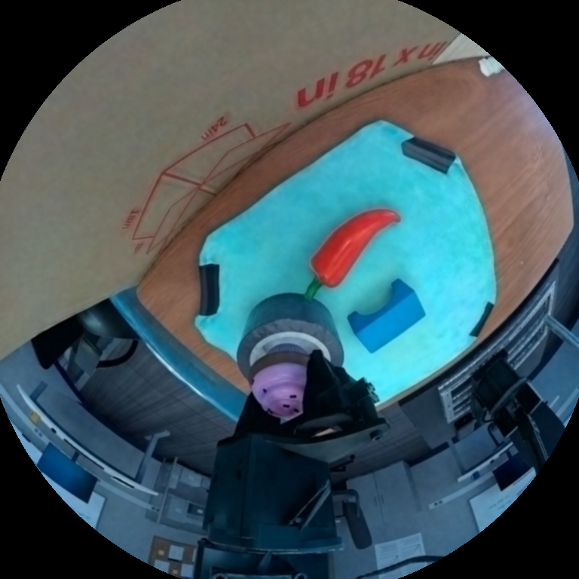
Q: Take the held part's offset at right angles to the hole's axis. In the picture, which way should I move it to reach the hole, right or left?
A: right
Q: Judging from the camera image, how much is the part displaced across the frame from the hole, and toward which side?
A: 2 mm toward the left
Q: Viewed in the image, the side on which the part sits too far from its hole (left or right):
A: Left
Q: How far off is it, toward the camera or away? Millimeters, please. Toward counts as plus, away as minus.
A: +8 mm
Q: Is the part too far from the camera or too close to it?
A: Too close to the camera, by 8 mm.
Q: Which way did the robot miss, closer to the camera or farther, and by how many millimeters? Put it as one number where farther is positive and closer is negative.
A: -8 mm
